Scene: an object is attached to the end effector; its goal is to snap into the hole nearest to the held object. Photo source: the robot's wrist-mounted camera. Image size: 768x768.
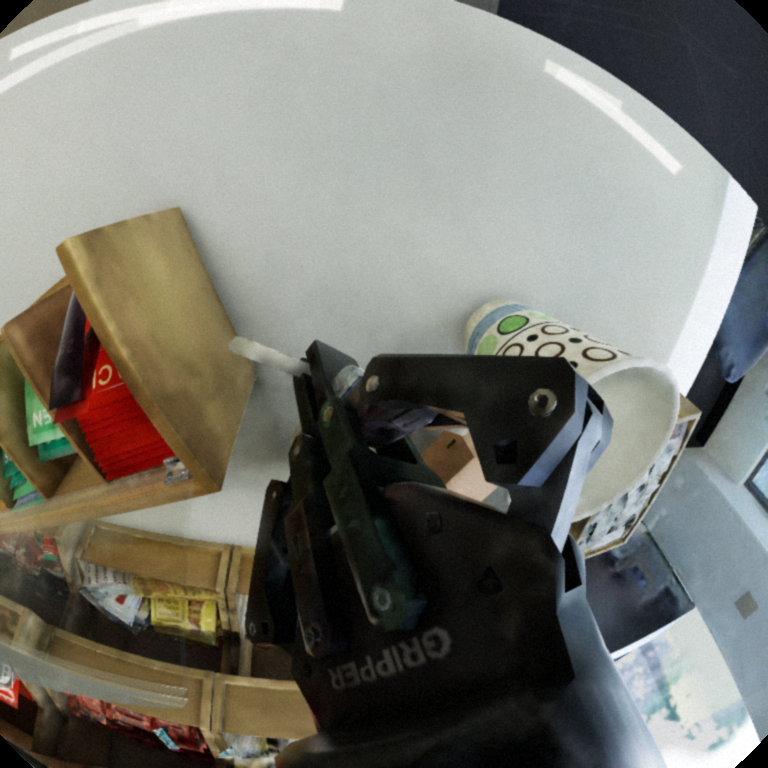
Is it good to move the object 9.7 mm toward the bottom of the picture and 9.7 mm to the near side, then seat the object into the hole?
Not yet. That move goes the wrong way. Tilt the object's rear end 5° to the far side, pivoting on its leading end. Turn it 8° clockwise, as seen from its rear end. Move the object 9.7 mm toward the bottom of the picture and 9.7 mm to the far side. Then push it straight in.
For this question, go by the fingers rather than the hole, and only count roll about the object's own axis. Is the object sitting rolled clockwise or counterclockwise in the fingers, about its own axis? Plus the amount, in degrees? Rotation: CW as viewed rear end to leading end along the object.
Hard to tell from this view: probably between 5° counterclockwise and 35° counterclockwise. A closer look or another angle would help.
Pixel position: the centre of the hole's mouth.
x=451, y=443
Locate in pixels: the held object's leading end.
x=467, y=432
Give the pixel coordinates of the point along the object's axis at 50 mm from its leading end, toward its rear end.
x=409, y=410
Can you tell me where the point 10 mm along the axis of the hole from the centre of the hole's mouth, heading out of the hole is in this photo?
x=440, y=440
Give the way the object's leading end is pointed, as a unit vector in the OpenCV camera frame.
[0.71, 0.30, 0.64]
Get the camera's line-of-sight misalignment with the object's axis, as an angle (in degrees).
35°
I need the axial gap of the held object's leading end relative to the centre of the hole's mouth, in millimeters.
1.2 mm
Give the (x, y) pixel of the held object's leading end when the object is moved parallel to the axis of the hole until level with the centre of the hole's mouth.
x=468, y=432
